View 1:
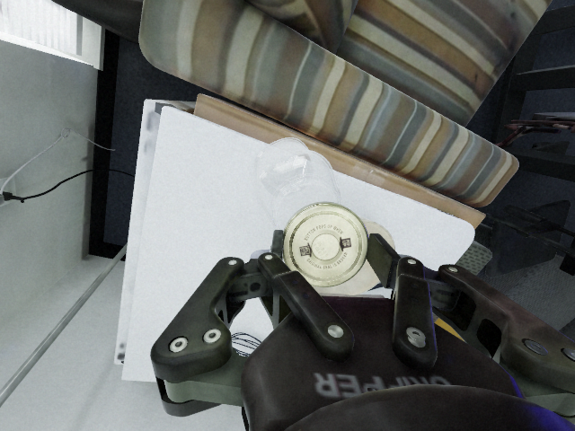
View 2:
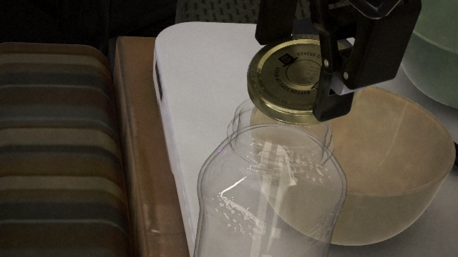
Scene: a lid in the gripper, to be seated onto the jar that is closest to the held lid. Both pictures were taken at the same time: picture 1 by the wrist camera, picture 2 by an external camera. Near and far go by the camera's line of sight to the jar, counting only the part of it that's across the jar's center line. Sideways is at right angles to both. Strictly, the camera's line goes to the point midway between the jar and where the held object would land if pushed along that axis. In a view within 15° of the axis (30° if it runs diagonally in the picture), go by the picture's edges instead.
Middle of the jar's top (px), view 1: (308, 216)
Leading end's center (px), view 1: (323, 243)
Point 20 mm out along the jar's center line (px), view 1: (314, 227)
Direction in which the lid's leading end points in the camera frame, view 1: [-0.01, -0.18, 0.98]
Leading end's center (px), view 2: (304, 84)
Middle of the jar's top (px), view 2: (284, 119)
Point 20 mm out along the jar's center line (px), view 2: (289, 90)
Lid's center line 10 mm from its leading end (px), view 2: (304, 72)
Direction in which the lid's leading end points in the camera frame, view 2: [0.05, 0.68, 0.73]
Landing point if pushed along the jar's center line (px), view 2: (300, 106)
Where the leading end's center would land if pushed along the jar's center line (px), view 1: (318, 233)

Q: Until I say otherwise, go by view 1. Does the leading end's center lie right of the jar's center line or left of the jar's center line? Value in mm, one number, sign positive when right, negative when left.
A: 0.5

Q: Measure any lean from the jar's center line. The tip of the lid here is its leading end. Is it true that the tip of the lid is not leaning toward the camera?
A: Yes

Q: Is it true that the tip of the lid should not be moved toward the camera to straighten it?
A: No

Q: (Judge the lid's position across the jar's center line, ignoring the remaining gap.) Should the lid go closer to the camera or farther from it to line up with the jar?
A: Closer
